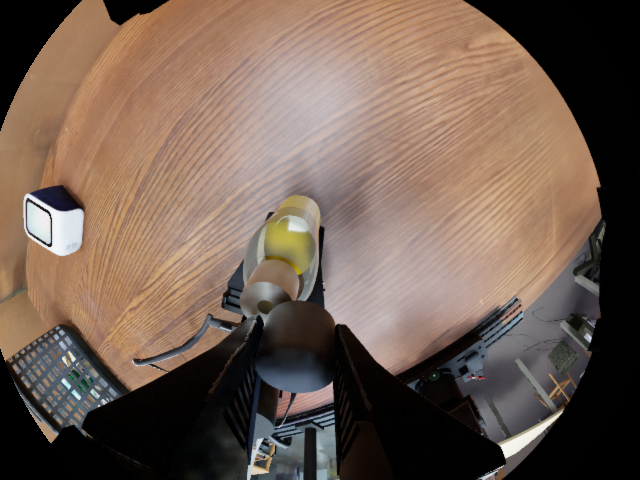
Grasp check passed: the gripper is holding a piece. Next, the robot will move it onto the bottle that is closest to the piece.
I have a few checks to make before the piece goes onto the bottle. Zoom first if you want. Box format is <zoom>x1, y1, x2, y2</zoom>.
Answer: <zoom>200, 230, 410, 440</zoom>
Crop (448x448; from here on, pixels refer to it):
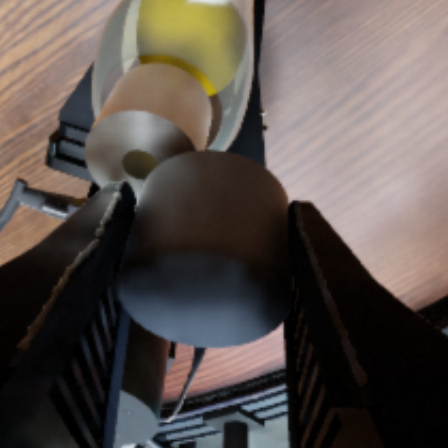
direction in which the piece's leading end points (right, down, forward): [0.01, -0.35, 0.94]
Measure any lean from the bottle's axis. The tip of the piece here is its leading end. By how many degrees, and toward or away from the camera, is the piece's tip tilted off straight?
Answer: 2.3 degrees, toward the camera.
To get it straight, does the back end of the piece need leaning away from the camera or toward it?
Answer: Toward the camera
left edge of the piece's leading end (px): (141, 192)
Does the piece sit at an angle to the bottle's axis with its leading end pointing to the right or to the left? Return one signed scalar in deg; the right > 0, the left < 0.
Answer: -0.4
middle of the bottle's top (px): (140, 165)
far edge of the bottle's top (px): (132, 209)
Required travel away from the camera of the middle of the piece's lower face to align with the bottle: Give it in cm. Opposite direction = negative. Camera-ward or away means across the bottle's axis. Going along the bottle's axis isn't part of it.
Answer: -0.37
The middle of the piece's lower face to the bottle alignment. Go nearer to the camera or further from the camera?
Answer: nearer
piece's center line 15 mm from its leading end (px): (208, 260)
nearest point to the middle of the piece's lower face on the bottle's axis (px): (135, 176)
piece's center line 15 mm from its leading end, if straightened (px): (208, 258)
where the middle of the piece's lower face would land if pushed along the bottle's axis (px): (215, 197)
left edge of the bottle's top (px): (82, 148)
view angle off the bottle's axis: 37.2°
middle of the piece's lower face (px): (214, 210)
